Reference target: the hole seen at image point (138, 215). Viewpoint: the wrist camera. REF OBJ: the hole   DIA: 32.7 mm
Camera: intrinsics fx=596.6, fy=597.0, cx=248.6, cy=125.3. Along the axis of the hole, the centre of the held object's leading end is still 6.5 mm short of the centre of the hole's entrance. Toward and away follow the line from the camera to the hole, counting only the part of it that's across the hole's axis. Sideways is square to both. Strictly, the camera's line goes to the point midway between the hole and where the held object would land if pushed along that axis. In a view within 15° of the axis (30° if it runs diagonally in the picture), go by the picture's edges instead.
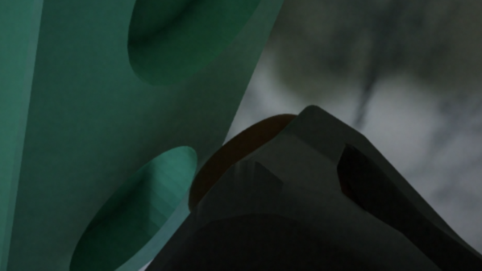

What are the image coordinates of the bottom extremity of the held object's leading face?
(188,205)

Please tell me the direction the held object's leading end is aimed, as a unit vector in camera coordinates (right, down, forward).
[-0.58, -0.71, 0.40]

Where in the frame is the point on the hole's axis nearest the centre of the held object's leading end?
(162,237)

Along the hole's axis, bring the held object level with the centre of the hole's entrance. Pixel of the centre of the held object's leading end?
(222,142)

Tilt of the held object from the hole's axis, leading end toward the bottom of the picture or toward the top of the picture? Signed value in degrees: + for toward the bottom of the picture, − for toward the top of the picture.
-13

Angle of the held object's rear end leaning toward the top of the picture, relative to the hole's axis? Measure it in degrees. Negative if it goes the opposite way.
-13

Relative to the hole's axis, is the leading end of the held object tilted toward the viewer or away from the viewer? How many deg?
away, 5°

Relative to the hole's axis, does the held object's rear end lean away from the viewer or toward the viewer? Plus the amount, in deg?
toward, 5°

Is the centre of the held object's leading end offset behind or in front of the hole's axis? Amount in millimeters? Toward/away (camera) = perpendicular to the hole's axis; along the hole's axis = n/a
behind, 10.9 mm

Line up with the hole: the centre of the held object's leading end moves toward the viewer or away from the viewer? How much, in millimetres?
toward, 10.9 mm

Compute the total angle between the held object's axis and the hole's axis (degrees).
14°
